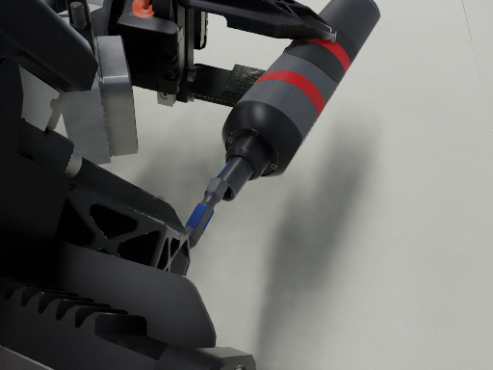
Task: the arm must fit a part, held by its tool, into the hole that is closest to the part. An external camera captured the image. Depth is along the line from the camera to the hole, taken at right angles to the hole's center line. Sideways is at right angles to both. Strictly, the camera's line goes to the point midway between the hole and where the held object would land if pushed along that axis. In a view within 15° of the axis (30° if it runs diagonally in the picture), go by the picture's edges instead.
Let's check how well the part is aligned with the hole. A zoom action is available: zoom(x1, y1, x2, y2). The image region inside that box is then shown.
zoom(140, 150, 260, 270)
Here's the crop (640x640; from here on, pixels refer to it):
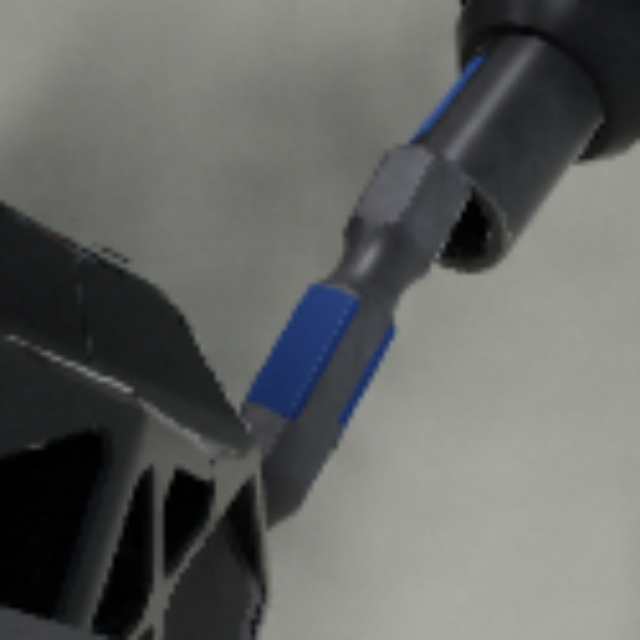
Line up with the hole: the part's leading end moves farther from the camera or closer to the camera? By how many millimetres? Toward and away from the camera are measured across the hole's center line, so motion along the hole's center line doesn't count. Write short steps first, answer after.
Leading end at (431, 170), hole at (444, 219)
Gap along the axis ≈ 0.5 mm
Pushed straight in, it lands at (434, 166)
Its miss has a component of 36.5 px closer to the camera
Scale that way ≈ 9.09 px/mm
Offset = 36.5 / 9.09 = 4.0 mm
Answer: 4.0 mm farther
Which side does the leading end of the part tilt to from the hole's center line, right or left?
left
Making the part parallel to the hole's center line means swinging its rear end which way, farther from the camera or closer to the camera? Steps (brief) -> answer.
Leading end at (431, 170)
20 mm back along its center line: (299, 407)
If it were straight, that would be at (280, 368)
The difference has a component of 24.3 px farther from the camera
At about 8.67 px/mm, that's 24.3 / 8.67 = 2.8 mm
Its rear end leans asin(2.8 / 20) = 8° that way, so its leading end points closer to the camera
Answer: closer
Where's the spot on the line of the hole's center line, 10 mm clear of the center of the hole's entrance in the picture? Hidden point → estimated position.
(374, 313)
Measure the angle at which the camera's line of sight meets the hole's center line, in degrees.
52
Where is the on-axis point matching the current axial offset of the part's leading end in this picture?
(441, 223)
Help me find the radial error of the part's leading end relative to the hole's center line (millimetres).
4.9
